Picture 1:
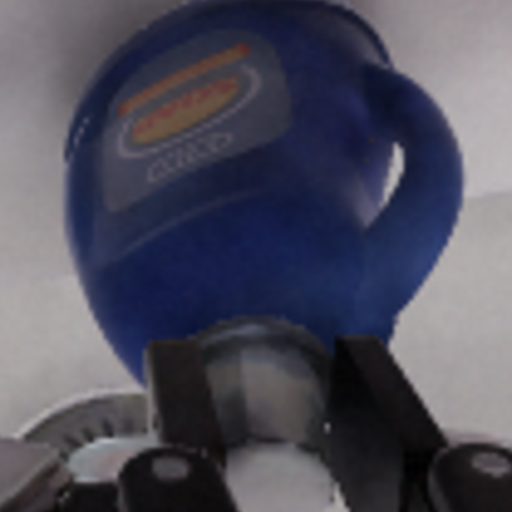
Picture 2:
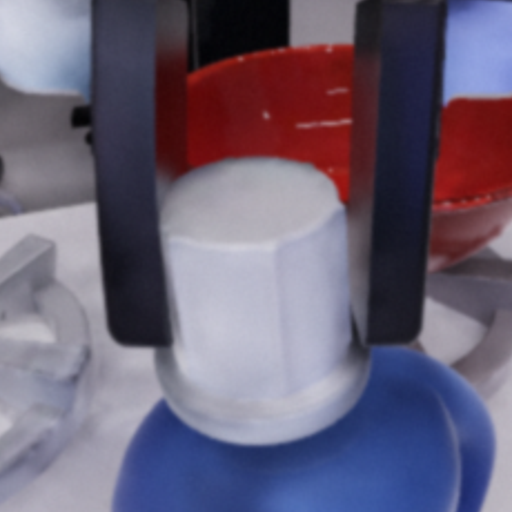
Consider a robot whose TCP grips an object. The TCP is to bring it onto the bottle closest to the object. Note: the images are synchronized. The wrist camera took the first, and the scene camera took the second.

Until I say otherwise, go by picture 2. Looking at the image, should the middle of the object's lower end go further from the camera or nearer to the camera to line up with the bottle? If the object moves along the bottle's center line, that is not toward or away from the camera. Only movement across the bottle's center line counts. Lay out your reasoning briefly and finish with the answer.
Picture 2: leading end at (264, 365), bottle at (282, 398)
Picture 1: leading end at (251, 380), bottle at (260, 370)
Let g be the gap along the axis, d the offset away from picture 2's camera, and s the offset to the right in picture 2
s ≈ -2.0 mm
In picture 2 it looks 4.2 mm out along the axis: 0.69 g + 0.73 d + 0.01 s = 4.2
In picture 1 it looks 1.4 mm out along the axis: 0.65 g - 0.75 d + 0.13 s = 1.4
Solving: g = 4.4 mm, d = 1.6 mm
Answer: nearer
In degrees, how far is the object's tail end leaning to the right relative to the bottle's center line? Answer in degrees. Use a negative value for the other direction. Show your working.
Leading end at (264, 365)
20 mm back along its center line: (249, 226)
If it were straight, that would be at (253, 226)
The difference has a component of 4.9 px to the left
At about 9.49 px/mm, that's 4.9 / 9.49 = 0.5 mm
Its tail end leans asin(0.5 / 20) = 1° that way, so its leading end points to the right
Answer: -1
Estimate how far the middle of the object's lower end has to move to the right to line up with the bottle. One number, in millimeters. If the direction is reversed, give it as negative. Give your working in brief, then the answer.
Leading end at (264, 365), bottle at (282, 398)
Gap along the axis ≈ 4.4 mm
Pushed straight on, it lands at (266, 390)
Its miss has a component of 15.6 px to the left
Scale that way ≈ 7.86 px/mm
Offset = 15.6 / 7.86 = 2.0 mm
Answer: 2.0
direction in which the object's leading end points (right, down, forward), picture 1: [0.04, -0.58, 0.82]
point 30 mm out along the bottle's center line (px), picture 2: (271, 185)
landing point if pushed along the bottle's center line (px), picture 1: (248, 362)
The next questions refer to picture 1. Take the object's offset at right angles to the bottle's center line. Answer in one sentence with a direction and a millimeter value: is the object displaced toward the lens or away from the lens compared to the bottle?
It is displaced 1.9 mm toward the lens.
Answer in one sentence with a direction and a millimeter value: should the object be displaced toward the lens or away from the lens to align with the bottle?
It should be displaced 1.9 mm away from the lens.
